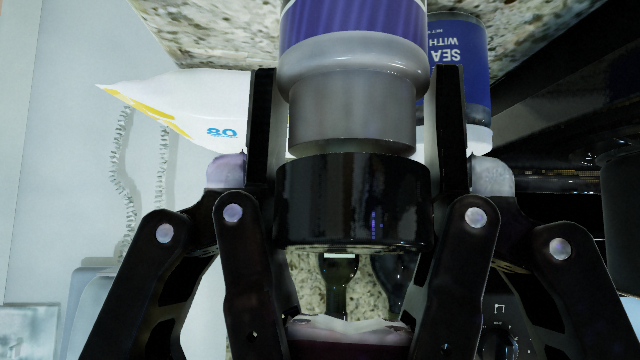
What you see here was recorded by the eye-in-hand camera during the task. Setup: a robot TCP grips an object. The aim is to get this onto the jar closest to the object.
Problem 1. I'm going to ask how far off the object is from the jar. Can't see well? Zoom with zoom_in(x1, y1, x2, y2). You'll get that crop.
zoom_in(220, 30, 480, 290)
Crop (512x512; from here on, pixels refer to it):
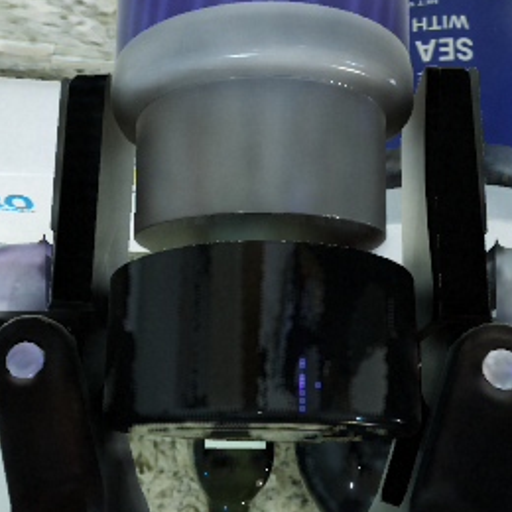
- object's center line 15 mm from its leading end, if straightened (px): [258, 389]
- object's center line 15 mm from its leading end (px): [258, 388]
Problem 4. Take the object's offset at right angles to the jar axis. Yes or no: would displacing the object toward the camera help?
No
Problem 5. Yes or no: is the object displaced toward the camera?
Yes
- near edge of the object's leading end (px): [259, 239]
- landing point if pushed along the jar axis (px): [259, 240]
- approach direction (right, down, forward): [0.02, -0.99, 0.13]
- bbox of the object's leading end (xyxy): [109, 239, 413, 321]
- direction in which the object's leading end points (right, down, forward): [0.02, -0.97, 0.25]
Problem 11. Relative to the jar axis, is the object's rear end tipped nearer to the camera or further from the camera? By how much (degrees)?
7° nearer
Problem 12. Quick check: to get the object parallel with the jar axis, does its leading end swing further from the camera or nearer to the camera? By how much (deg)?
7° nearer
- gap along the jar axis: 7.4 mm
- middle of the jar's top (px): [258, 244]
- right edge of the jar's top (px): [385, 243]
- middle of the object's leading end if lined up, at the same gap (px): [257, 291]
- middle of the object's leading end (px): [258, 289]
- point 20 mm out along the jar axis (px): [257, 373]
